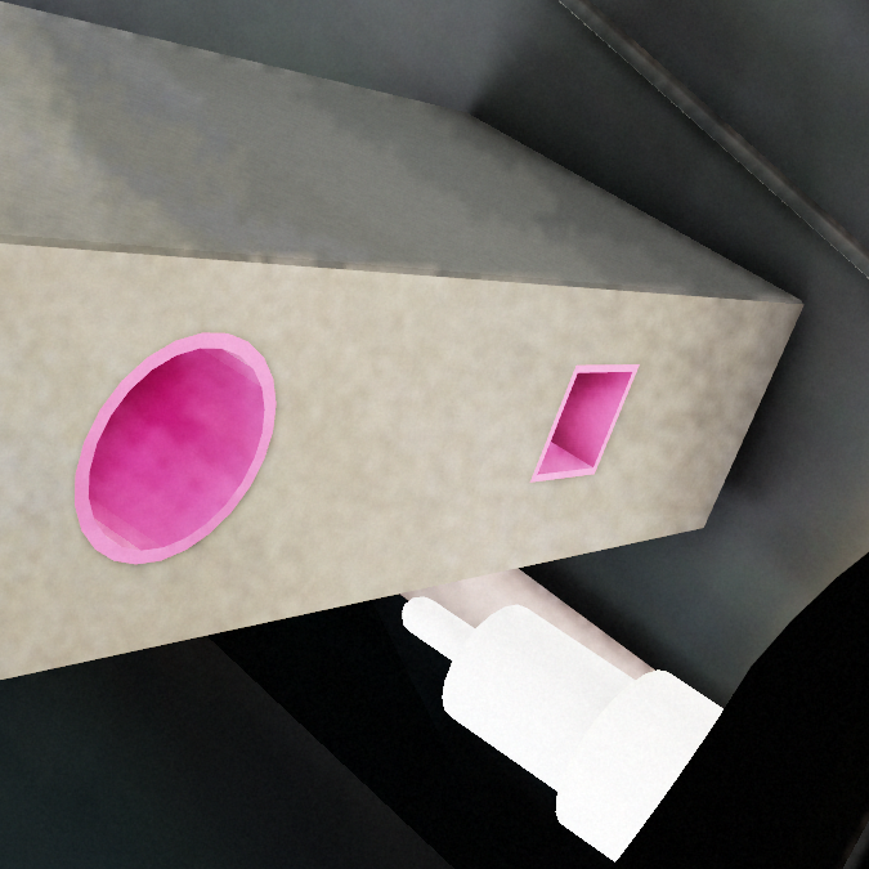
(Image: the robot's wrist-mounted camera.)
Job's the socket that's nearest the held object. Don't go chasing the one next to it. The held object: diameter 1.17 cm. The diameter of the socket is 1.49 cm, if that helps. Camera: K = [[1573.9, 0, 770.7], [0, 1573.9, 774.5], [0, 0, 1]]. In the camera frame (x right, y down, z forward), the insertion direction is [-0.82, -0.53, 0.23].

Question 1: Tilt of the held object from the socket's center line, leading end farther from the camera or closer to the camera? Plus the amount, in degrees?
1.8° farther
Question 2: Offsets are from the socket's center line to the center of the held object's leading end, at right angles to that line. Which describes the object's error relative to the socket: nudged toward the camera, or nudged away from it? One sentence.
It's nudged away from the camera.
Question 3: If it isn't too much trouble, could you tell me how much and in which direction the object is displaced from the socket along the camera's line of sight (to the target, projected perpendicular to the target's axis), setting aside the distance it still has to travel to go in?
4 mm away from the camera
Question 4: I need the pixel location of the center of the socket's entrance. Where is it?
[180, 451]
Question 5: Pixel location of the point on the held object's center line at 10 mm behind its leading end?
[521, 684]
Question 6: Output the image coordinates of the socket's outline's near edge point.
[115, 408]
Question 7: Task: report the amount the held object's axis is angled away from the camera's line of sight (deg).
60.6
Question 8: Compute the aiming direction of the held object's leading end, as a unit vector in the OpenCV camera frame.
[-0.80, -0.53, 0.26]
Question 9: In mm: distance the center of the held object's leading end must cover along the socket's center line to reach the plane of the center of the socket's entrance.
18 mm
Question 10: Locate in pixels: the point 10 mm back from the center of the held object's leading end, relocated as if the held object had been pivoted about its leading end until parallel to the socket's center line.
[523, 683]
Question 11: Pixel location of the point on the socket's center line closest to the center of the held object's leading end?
[382, 584]
